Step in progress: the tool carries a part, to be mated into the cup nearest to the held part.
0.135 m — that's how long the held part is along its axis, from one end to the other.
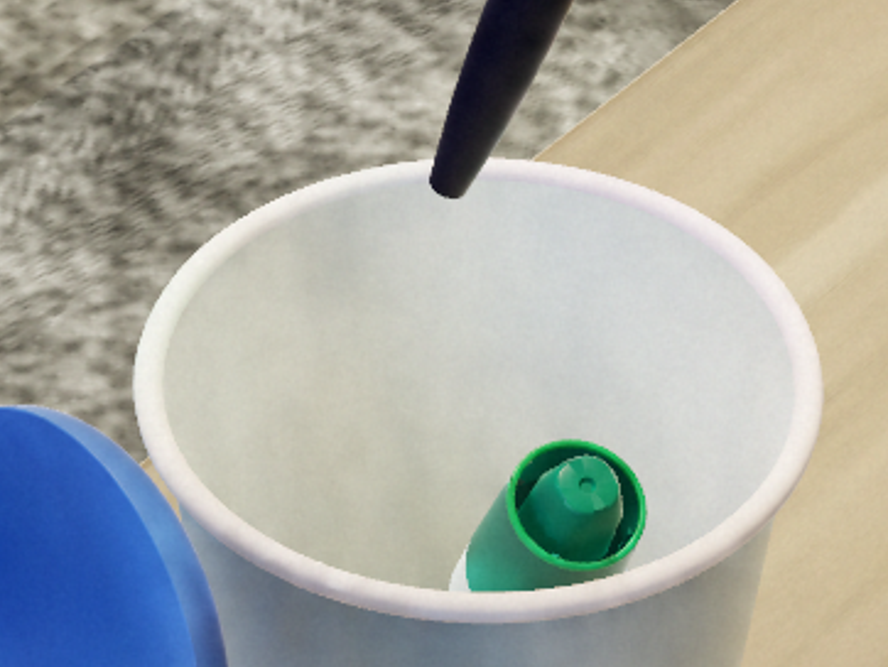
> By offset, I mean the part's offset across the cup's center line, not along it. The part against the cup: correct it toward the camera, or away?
toward the camera
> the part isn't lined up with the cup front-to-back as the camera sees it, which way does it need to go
forward, toward the camera
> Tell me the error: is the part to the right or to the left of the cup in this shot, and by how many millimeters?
To the left, 5 millimeters
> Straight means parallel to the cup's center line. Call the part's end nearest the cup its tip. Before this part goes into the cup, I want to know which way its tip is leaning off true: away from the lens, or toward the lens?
Away from the lens
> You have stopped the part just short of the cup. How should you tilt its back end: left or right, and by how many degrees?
Left, 16.2°
